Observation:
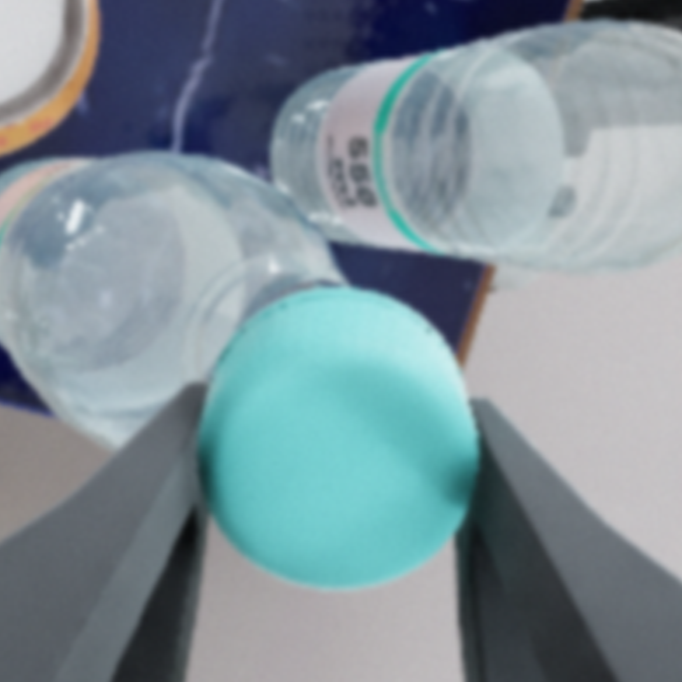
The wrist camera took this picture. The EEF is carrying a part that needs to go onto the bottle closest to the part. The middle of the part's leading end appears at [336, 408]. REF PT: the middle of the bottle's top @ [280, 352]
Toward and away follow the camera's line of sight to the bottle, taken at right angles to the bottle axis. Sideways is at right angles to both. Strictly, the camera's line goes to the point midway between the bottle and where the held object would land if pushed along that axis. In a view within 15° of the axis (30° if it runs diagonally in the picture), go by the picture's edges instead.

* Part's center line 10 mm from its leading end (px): [336, 446]
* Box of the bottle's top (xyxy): [184, 251, 369, 451]
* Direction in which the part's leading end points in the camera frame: [0.02, -0.28, 0.96]
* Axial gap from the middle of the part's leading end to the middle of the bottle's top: 35 mm
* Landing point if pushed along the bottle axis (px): [234, 358]
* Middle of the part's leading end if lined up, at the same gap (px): [392, 399]
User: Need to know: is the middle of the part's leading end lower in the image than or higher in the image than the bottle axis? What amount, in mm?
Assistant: Lower, 4 mm
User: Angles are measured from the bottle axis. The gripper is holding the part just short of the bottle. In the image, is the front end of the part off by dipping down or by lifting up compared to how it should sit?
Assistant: up
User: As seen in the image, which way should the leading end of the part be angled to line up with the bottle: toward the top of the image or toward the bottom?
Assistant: bottom
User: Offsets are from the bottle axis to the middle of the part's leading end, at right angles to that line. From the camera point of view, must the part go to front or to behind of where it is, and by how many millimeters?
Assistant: To behind, 7 mm
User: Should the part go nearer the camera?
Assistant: No
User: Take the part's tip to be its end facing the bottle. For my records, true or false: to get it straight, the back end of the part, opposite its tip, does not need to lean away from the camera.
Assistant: False
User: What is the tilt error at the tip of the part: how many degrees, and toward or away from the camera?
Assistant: 19° away from the camera
